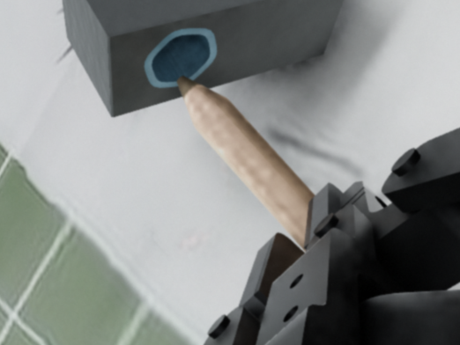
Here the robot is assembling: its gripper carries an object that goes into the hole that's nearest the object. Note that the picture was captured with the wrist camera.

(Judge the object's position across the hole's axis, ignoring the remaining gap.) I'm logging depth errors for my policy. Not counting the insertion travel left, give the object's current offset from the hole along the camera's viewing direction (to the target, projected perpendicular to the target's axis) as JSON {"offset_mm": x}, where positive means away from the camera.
{"offset_mm": 3}
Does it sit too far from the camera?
Yes.
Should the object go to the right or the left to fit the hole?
It should go to the right.
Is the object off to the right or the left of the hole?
It's off to the left.
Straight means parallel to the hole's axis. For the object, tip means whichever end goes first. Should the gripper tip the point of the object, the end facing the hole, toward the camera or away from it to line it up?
Away from it
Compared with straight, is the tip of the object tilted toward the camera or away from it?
The tip is tilted 12° toward the camera.
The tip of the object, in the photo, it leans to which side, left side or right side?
left
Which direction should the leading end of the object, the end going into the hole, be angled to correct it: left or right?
right
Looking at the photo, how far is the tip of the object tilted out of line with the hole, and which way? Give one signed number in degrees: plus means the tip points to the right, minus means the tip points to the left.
-10°
